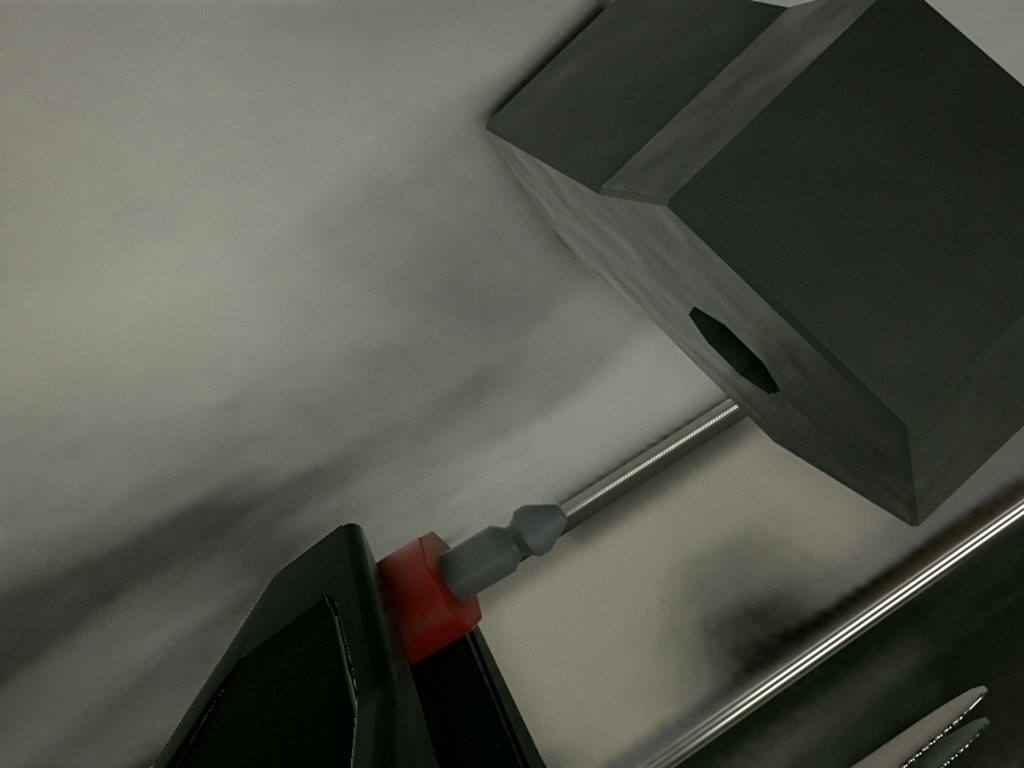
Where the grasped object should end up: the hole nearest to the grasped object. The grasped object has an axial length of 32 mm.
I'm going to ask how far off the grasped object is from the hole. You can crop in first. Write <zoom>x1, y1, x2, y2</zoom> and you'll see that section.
<zoom>250, 190, 780, 720</zoom>
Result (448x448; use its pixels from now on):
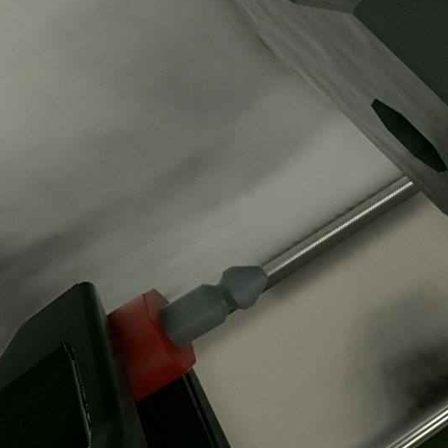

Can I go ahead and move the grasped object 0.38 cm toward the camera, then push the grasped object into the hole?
No. Swing the grasped object's tail end 13° down in the image and 6° toward the camera, pivoting on its leading end. Then make that move, and guide it straight in.
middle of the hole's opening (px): (408, 136)
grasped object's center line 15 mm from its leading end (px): (172, 327)
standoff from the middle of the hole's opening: 2.56 cm
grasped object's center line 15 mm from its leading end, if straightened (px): (184, 349)
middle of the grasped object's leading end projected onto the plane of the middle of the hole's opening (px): (403, 139)
